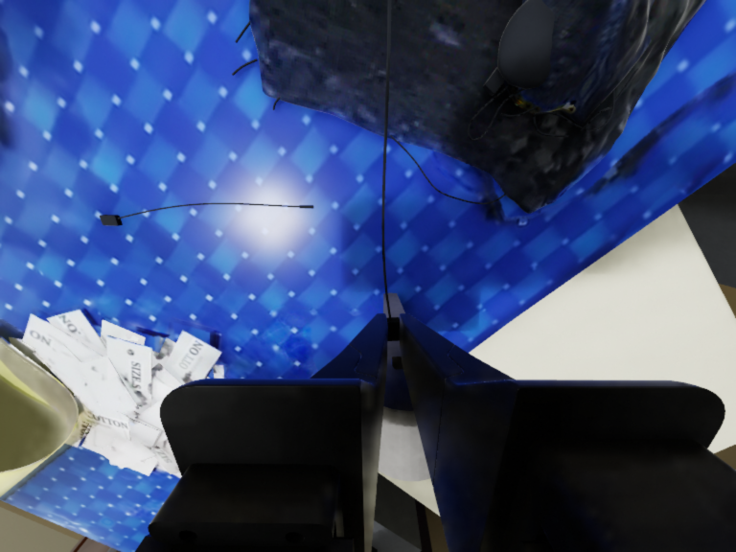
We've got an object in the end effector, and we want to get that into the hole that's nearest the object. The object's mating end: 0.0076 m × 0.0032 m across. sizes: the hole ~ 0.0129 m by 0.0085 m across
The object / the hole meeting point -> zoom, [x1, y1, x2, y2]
[320, 250, 460, 390]
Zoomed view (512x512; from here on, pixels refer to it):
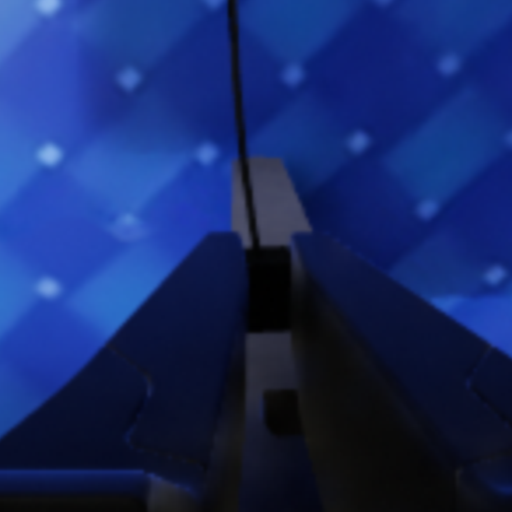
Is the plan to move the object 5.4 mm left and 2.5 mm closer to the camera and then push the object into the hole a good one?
No. That move goes the wrong way. Swing the object's rear end 4 degrees left and 8 degrees farther from the camera, pivoting on its leading end. Roll it 2 degrees clockwise, as seen from its rear end. Shift the object 5.4 mm right and 2.5 mm closer to the camera. Then guide it straight in.
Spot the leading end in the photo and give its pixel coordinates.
(263, 325)
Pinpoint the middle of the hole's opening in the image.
(309, 410)
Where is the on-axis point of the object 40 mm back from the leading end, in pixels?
(276, 29)
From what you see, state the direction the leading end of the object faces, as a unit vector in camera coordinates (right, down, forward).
[0.02, 0.88, 0.48]
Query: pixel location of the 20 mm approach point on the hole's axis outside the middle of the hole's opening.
(306, 271)
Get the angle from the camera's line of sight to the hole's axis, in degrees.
50 degrees
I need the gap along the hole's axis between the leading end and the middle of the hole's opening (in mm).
10.8 mm
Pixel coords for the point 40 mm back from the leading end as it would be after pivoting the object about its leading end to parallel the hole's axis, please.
(251, 12)
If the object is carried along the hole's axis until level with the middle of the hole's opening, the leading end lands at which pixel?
(266, 396)
